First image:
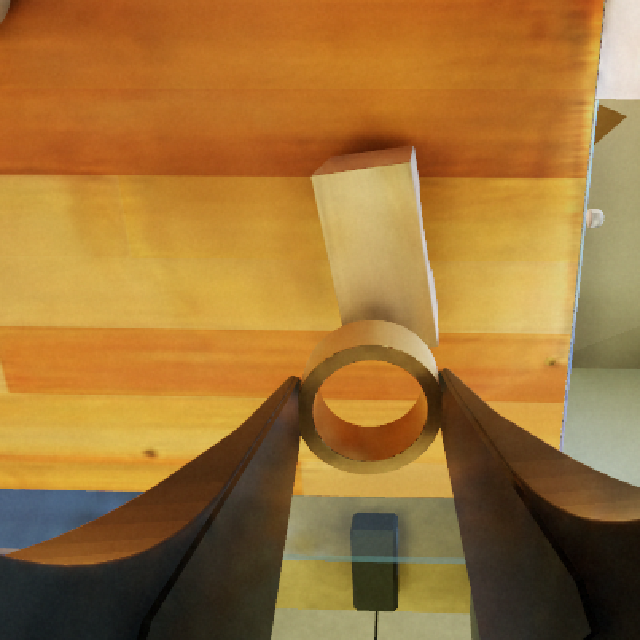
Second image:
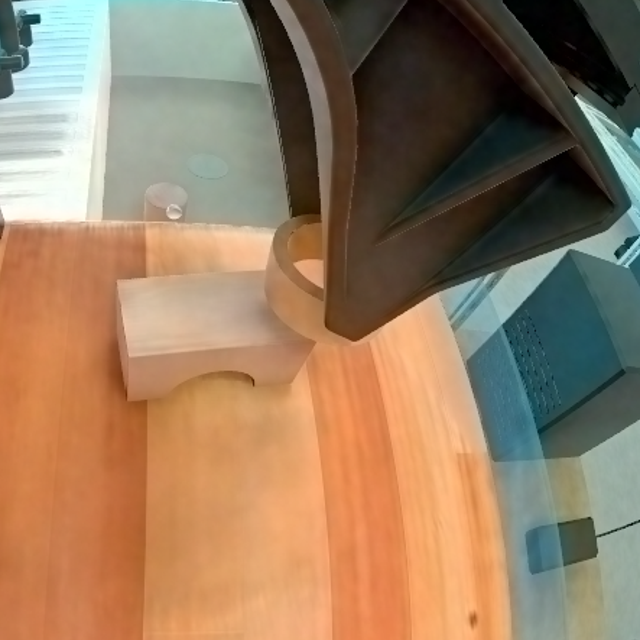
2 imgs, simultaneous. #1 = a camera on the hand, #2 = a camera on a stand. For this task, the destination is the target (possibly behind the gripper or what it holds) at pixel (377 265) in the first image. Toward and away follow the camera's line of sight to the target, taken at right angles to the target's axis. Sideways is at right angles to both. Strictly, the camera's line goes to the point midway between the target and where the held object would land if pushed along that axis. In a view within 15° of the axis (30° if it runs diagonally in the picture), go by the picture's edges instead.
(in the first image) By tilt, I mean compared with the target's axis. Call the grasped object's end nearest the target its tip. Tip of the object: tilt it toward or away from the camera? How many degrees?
Toward, 4°
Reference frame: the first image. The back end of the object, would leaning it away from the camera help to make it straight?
Yes
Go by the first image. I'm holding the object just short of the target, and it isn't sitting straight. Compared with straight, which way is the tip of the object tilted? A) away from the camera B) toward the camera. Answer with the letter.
A
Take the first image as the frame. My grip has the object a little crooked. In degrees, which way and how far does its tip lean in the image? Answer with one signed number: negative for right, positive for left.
5°
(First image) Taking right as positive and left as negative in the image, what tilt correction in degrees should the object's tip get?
5°
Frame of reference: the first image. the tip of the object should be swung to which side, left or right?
right
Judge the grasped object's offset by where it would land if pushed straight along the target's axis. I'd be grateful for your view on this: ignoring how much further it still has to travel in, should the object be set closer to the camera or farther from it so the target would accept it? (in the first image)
closer
